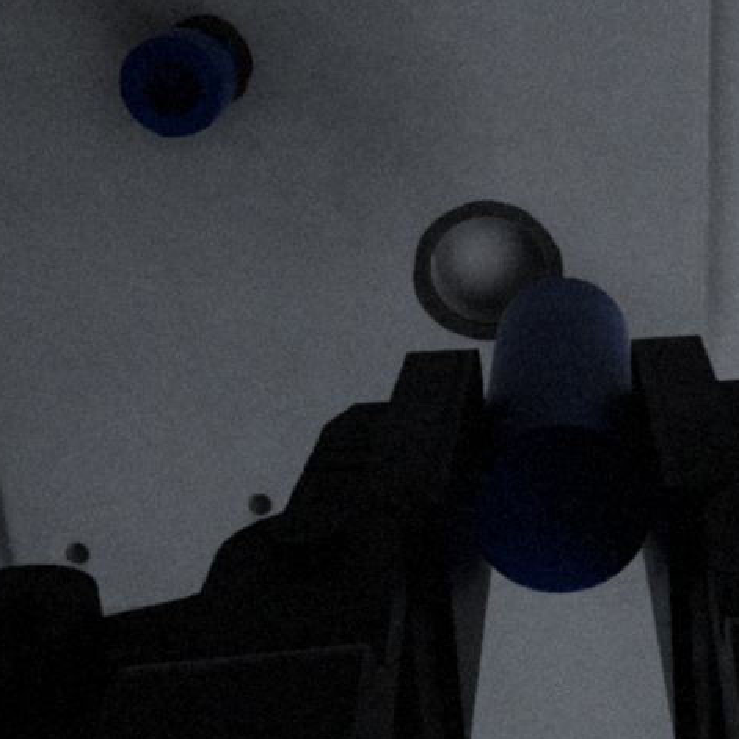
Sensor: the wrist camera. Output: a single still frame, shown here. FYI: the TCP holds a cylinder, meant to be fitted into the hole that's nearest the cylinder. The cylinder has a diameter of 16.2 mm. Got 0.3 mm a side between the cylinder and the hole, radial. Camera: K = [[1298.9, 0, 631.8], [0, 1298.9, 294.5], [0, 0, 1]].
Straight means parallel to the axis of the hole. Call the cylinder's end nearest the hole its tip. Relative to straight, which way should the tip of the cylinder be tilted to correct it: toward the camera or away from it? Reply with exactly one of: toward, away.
toward
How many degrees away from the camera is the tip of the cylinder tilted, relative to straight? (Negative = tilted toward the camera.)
3.5°
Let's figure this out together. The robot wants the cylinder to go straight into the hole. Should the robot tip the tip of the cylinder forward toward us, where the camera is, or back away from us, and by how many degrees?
Forward toward us, 3.5 degrees.
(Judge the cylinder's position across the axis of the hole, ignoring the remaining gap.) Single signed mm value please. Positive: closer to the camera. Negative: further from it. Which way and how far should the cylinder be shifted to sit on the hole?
-3
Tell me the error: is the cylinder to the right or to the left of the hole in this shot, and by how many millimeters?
To the right, 11 millimeters
